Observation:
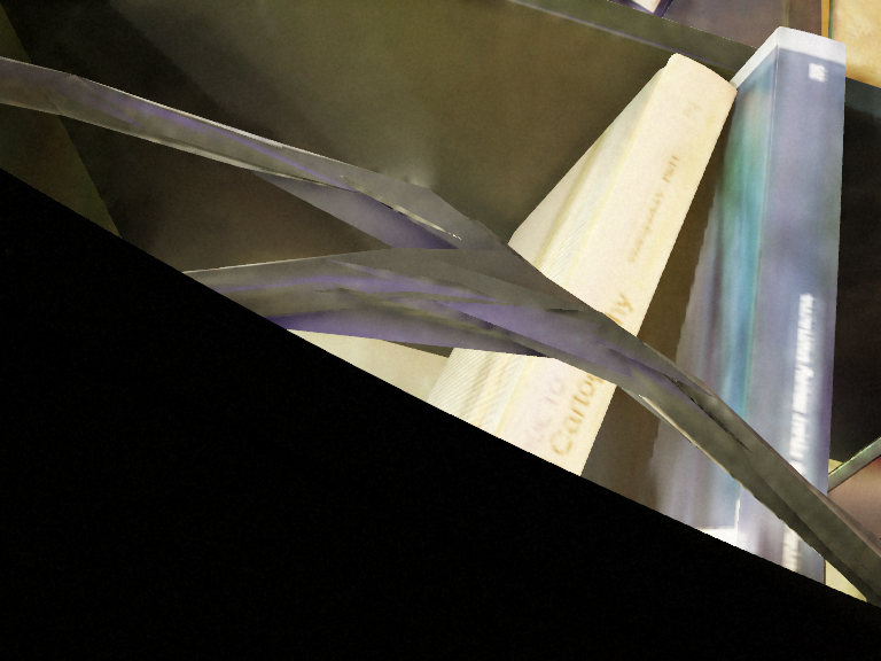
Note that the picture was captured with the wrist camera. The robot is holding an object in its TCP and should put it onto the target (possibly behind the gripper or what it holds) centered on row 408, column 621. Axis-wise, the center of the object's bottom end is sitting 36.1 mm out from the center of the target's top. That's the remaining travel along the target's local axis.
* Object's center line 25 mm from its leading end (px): [470, 389]
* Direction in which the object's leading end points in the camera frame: [0.86, 0.50, 0.09]
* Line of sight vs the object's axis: 75 deg
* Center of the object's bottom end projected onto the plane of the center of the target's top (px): [606, 441]

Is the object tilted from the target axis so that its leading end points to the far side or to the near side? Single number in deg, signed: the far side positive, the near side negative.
1

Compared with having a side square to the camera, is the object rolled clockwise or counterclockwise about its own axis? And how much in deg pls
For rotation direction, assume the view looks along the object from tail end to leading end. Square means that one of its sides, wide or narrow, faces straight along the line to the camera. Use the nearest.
Counterclockwise, 17 deg

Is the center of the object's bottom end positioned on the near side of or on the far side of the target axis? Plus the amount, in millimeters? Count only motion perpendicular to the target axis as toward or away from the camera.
Far side, 8 mm

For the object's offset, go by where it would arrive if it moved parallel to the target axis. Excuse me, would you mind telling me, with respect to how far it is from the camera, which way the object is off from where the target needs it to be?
Too far from the camera

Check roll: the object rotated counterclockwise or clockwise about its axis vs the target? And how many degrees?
Counterclockwise, 1 deg

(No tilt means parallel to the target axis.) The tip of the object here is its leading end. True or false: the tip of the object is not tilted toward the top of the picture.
True

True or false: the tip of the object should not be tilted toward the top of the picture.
False

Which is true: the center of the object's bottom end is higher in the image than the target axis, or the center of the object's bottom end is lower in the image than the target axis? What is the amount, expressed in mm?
Lower, 14 mm
